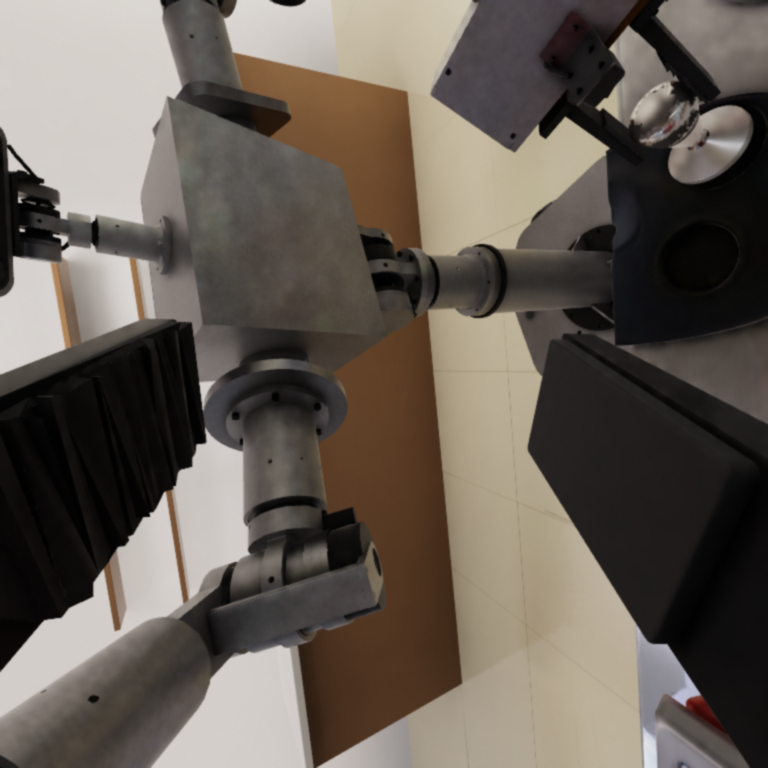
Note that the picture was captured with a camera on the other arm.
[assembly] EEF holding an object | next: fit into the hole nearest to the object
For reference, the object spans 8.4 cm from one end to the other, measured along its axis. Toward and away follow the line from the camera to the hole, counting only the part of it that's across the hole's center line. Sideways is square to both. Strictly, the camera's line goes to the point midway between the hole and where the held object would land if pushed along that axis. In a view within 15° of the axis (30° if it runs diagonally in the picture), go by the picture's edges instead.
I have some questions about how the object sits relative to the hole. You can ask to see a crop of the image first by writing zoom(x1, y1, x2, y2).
zoom(578, 40, 768, 230)
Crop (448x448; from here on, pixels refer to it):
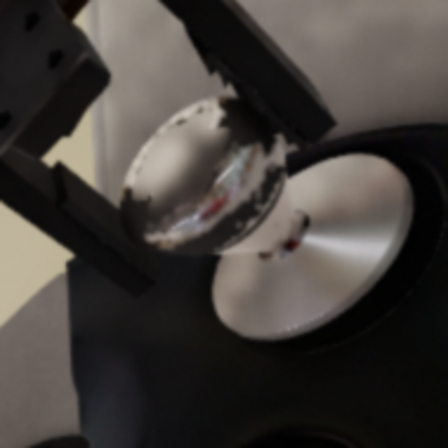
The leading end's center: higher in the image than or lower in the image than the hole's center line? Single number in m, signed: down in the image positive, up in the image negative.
0.0004
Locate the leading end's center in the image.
(309, 253)
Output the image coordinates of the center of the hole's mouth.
(323, 255)
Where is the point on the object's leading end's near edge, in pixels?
(387, 271)
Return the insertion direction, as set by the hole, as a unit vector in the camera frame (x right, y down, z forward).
[0.89, -0.13, 0.43]
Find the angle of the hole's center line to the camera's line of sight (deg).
28°
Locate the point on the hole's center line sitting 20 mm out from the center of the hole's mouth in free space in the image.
(294, 248)
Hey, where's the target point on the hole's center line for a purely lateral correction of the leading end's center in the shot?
(310, 252)
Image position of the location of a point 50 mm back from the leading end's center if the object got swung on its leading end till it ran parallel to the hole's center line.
(230, 233)
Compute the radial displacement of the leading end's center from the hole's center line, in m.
0.0004 m
